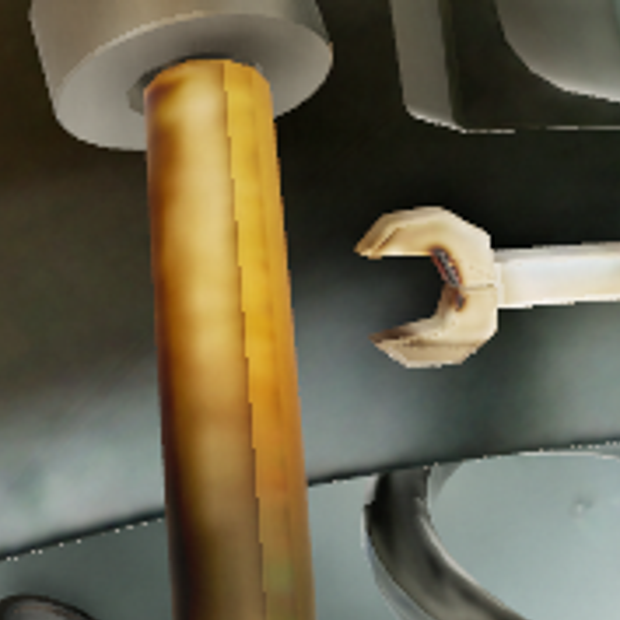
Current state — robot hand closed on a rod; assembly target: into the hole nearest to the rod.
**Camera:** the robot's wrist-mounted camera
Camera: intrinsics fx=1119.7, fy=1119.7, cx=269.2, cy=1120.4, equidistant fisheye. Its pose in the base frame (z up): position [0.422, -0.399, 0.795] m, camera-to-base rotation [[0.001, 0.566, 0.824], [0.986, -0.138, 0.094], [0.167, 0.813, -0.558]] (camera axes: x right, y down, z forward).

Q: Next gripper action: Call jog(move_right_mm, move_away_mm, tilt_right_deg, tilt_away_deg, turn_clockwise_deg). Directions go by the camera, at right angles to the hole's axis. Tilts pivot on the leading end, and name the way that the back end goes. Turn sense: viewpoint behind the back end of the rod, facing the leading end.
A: jog(-0.9, 4.2, 8, 11, 0)
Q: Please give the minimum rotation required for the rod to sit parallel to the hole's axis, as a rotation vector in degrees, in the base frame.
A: [-7, 9, 8]
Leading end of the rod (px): (206, 96)
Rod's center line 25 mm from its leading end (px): (220, 282)
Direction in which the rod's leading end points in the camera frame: [-0.07, -0.97, -0.22]
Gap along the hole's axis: 4 mm
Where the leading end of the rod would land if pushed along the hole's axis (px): (198, 67)
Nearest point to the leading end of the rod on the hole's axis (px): (203, 115)
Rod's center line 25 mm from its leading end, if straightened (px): (263, 294)
